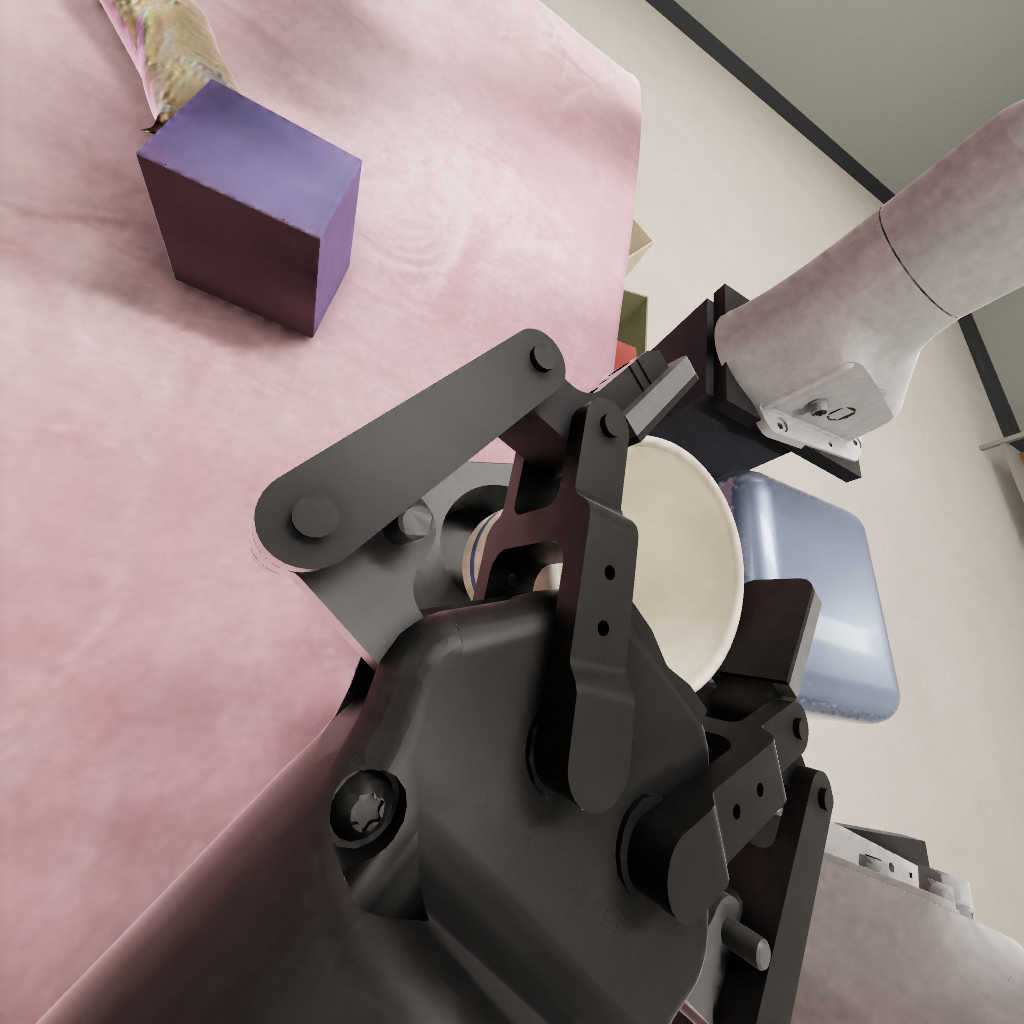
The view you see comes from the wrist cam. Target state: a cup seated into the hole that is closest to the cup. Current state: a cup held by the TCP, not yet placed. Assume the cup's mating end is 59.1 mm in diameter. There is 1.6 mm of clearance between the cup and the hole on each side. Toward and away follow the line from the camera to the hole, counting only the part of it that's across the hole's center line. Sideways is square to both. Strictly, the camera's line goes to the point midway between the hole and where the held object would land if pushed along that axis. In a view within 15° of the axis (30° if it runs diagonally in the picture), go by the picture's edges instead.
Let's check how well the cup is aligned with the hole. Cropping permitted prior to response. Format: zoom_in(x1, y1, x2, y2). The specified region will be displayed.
zoom_in(380, 410, 780, 810)
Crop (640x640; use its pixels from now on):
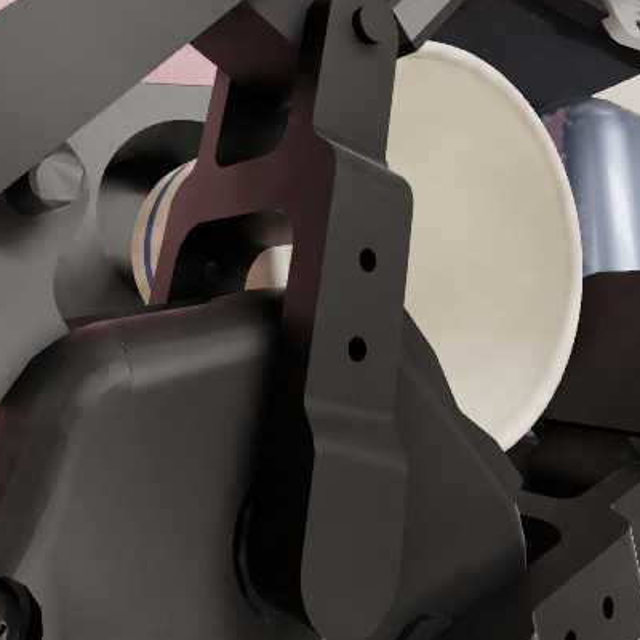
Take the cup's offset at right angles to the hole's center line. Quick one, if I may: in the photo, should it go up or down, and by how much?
Up, 11.3 mm
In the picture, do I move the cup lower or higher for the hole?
Move it higher in the picture.
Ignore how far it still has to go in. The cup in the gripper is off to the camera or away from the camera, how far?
To the camera, 5.1 mm.
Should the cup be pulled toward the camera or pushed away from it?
pushed
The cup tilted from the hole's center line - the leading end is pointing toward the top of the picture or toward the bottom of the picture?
up
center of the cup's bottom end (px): (216, 250)
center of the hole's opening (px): (197, 216)
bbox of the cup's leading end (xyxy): [131, 159, 292, 344]
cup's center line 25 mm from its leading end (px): (264, 249)
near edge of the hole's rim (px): (109, 262)
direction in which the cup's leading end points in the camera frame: [-0.47, 0.12, 0.87]
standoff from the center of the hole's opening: 10.4 mm
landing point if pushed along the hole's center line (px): (202, 256)
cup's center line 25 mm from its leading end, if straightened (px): (258, 230)
